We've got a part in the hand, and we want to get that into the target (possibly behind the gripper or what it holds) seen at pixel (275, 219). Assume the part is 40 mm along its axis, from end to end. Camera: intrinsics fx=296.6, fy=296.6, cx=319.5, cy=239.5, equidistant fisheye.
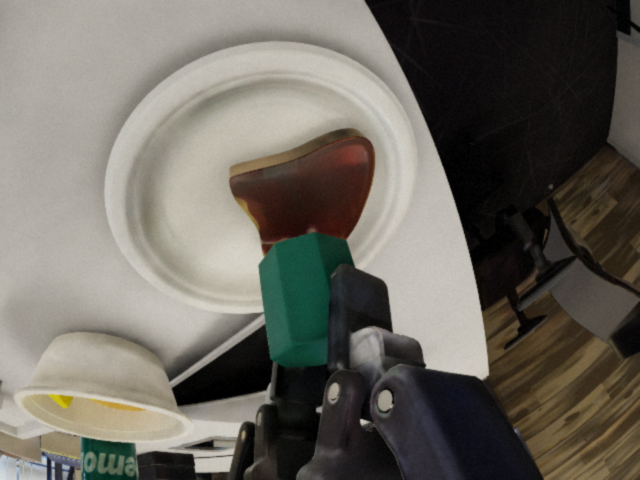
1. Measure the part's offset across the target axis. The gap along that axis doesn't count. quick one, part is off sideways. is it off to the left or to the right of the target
to the right

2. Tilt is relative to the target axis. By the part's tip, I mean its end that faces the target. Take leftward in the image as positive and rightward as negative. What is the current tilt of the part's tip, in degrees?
-6°

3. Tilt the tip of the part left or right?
Left

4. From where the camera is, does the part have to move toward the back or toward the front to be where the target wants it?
front

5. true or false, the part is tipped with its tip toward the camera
true
